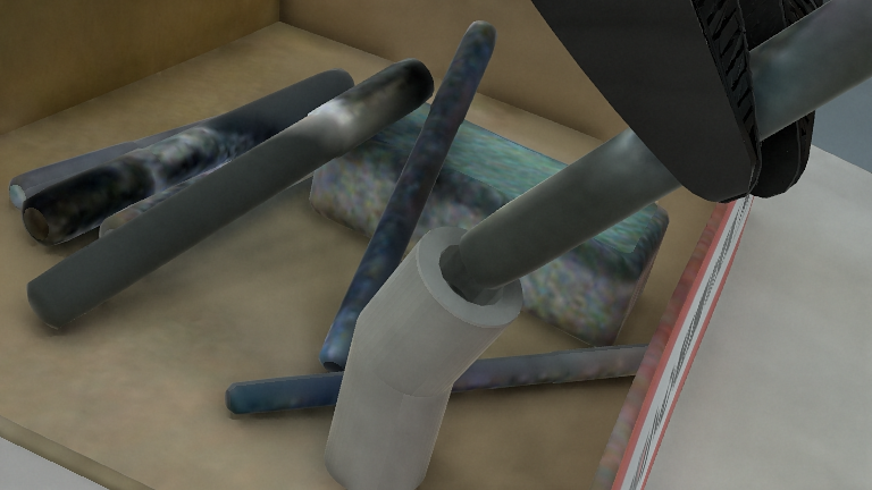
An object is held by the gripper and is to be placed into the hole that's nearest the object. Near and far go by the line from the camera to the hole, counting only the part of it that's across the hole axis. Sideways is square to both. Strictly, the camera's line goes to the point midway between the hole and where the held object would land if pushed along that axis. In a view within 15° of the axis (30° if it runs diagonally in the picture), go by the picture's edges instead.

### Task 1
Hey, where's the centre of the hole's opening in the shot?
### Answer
[471, 274]
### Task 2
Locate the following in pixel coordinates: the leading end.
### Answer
[476, 263]
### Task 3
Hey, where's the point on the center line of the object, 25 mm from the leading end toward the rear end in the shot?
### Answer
[567, 209]
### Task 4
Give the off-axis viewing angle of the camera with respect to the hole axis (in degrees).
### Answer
51
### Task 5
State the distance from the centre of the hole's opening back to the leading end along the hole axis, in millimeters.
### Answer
1.6
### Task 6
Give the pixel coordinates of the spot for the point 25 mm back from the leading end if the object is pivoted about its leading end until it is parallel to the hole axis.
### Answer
[543, 189]
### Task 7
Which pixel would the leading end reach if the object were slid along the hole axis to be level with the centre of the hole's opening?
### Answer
[472, 268]
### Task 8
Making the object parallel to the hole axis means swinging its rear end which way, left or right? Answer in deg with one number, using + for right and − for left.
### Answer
-14
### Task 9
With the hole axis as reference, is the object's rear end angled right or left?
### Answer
right
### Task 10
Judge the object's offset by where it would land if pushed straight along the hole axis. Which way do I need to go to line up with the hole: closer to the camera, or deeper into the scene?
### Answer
Closer to the camera.
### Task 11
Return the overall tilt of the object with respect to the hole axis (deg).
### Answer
15
